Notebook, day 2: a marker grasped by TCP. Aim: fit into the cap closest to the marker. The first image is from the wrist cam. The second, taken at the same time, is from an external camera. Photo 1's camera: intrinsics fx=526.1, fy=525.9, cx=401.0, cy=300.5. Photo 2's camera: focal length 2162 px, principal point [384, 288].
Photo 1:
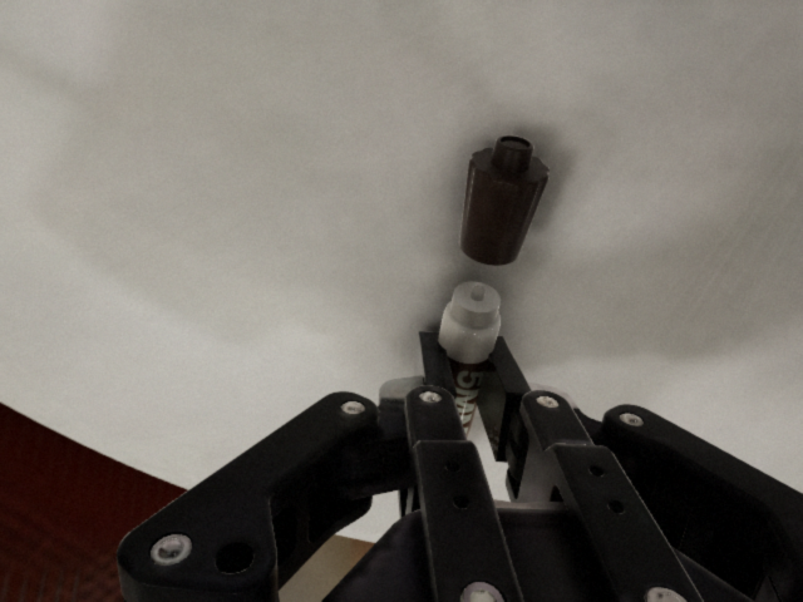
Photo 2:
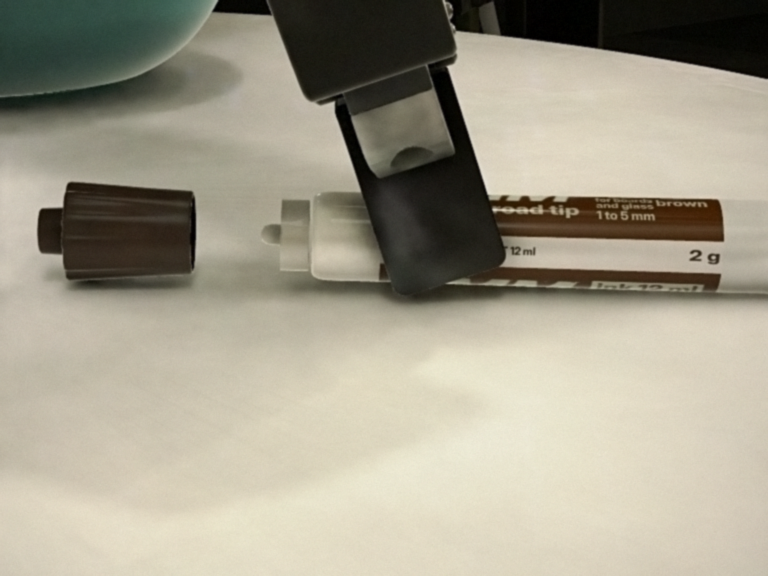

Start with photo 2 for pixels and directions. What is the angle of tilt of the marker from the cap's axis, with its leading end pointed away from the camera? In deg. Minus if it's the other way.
-0.7

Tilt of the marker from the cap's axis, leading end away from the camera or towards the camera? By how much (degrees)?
0.7° towards

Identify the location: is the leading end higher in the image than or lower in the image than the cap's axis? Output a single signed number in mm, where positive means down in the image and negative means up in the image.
0

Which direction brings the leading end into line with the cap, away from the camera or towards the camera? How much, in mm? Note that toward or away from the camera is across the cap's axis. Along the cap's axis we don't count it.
0 mm

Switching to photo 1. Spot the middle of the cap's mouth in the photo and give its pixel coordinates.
[489, 247]

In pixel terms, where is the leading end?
[479, 285]

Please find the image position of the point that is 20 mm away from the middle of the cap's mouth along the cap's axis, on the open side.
[474, 305]

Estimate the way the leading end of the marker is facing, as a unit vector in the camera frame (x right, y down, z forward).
[0.09, -0.75, -0.65]

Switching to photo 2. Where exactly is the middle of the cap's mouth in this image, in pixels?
[193, 233]

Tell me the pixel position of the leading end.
[260, 234]

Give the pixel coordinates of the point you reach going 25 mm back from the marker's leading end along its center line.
[392, 237]

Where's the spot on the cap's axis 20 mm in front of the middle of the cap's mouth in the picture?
[299, 234]

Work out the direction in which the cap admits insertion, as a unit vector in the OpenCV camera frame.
[-1.00, -0.01, -0.02]

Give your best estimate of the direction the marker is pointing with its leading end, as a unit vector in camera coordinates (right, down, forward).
[-1.00, -0.02, -0.03]

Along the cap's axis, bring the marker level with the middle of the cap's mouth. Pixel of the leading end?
[193, 233]

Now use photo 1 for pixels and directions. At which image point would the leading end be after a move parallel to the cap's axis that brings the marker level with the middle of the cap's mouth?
[489, 247]
